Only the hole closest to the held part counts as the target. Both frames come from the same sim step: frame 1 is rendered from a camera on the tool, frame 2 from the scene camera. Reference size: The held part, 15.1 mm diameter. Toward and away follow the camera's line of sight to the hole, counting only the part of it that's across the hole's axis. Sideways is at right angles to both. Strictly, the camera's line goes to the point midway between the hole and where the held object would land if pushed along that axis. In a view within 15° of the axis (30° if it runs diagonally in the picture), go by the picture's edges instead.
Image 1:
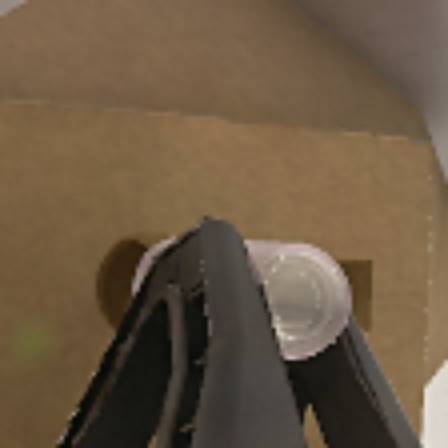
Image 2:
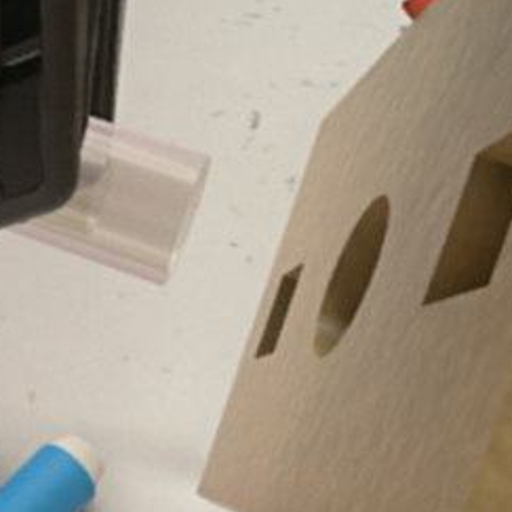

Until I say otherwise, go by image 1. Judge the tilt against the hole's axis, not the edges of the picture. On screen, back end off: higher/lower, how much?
Lower, 3°
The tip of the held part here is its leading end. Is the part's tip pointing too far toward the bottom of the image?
No
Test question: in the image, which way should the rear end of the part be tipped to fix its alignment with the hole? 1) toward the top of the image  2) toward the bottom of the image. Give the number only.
1
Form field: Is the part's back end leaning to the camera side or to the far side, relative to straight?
The back end leans 8° to the far side.
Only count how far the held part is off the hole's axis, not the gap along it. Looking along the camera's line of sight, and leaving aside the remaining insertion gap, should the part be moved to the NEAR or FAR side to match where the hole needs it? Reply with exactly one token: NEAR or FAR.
FAR
